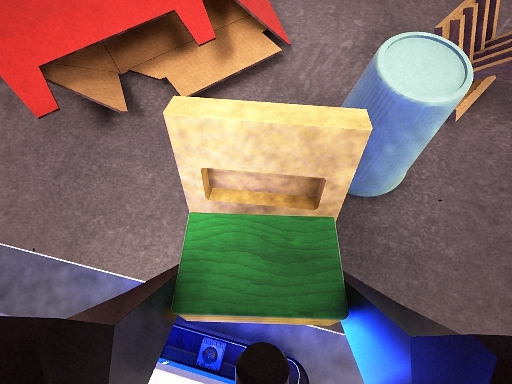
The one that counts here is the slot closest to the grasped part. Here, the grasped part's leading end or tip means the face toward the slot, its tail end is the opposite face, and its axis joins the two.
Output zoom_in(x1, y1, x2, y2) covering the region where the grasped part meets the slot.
zoom_in(150, 130, 370, 350)
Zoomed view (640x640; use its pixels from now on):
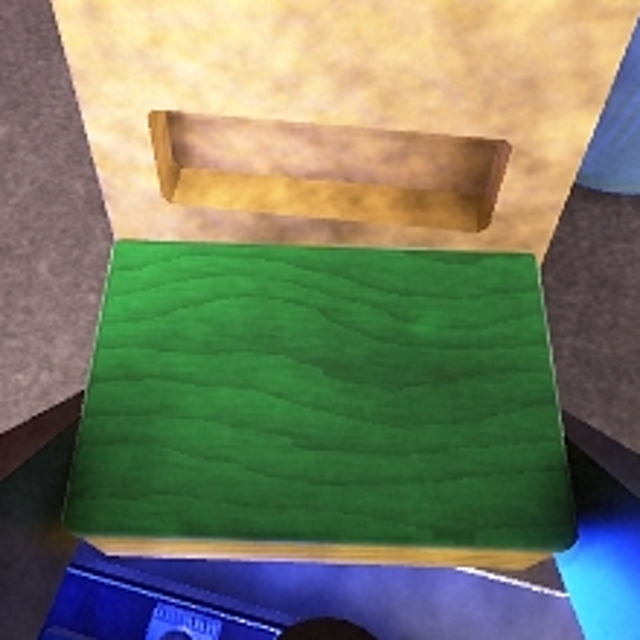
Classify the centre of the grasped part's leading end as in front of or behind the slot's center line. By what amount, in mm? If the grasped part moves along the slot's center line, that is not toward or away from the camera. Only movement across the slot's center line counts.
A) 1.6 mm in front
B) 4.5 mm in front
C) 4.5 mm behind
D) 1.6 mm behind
B
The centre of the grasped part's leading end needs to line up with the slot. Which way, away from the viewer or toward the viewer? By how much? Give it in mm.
4.5 mm away
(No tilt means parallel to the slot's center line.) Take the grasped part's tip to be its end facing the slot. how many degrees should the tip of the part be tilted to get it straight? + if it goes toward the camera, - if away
-10°
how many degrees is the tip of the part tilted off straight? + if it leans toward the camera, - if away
+10°
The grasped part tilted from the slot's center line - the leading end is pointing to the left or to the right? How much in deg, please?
5° left
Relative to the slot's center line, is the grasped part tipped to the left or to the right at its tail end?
Right
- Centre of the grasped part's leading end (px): (323, 275)
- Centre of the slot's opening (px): (324, 174)
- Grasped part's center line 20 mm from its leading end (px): (320, 383)
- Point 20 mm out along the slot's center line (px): (315, 248)
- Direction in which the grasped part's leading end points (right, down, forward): [0.03, -0.84, 0.54]
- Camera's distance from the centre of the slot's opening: 16.5 cm
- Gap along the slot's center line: 29.6 mm
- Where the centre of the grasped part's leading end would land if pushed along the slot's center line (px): (336, 160)
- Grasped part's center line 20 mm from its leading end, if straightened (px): (311, 373)
